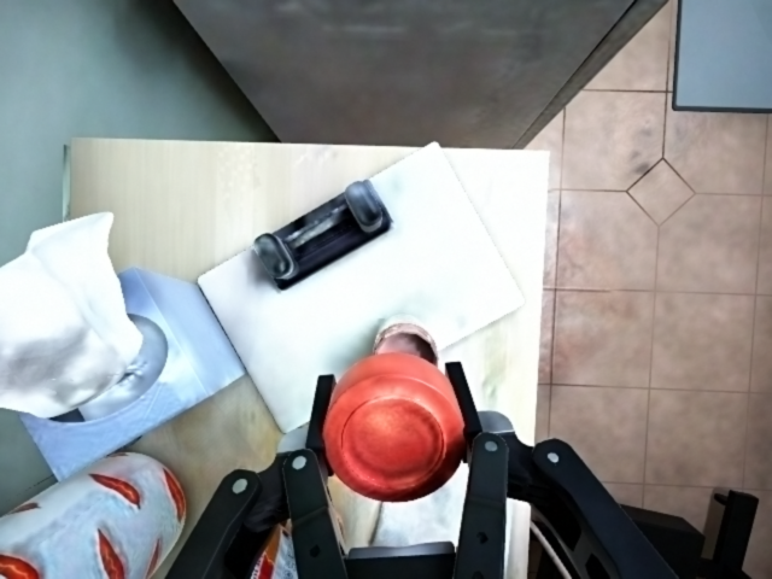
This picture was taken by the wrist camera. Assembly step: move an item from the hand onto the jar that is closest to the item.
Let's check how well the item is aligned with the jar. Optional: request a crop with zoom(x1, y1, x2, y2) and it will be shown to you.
zoom(240, 250, 520, 530)
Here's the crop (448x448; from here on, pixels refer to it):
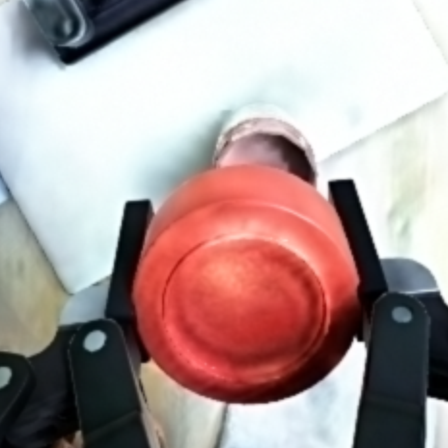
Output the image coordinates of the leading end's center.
[246, 261]
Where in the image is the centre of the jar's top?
[266, 181]
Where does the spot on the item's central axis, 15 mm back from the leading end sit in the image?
[246, 295]
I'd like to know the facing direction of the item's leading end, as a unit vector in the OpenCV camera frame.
[0.02, -0.19, 0.98]
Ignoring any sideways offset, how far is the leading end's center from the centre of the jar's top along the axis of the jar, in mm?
Can't tell exactly from nearly end-on: probably 104 to 131 mm. A side view would help.
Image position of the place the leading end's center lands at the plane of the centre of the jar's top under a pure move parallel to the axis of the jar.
[246, 170]
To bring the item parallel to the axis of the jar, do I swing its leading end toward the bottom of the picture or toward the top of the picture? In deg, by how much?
down, 9.6°
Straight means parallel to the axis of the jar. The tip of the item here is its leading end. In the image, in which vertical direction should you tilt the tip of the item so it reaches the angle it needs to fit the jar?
Down
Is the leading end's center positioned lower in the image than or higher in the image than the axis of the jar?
higher
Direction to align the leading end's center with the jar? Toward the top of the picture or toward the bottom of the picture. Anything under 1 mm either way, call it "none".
down
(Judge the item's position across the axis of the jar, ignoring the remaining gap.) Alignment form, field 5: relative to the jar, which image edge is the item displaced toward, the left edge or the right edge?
Left edge
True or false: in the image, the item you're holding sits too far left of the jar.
True
